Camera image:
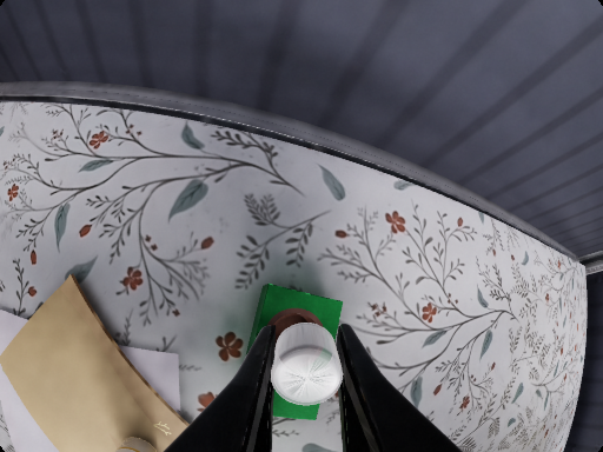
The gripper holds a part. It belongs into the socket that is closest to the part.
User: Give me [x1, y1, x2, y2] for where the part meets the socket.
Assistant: [250, 270, 370, 390]
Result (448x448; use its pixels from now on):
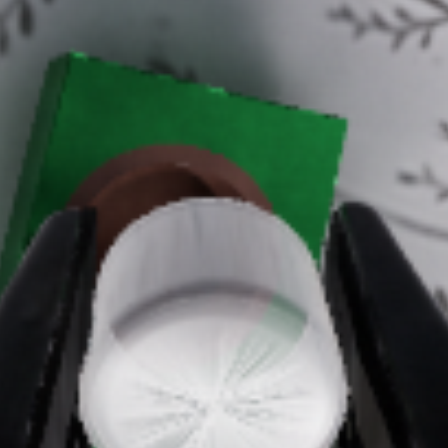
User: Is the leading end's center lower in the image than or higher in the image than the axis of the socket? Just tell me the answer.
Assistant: Lower
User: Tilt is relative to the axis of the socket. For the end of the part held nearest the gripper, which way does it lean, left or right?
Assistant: left
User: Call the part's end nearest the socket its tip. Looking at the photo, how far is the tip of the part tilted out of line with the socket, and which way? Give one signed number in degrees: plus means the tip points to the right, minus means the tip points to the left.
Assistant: 15°
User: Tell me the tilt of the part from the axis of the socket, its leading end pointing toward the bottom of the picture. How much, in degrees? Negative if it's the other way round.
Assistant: -14
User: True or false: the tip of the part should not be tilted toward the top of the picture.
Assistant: True
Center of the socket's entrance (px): (169, 259)
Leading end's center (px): (208, 299)
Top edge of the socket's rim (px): (169, 162)
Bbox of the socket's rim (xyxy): [71, 163, 263, 352]
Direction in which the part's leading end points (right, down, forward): [0.00, 0.05, 1.00]
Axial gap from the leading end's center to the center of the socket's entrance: 19.3 mm
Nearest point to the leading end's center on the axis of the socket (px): (209, 281)
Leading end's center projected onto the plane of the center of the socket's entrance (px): (168, 274)
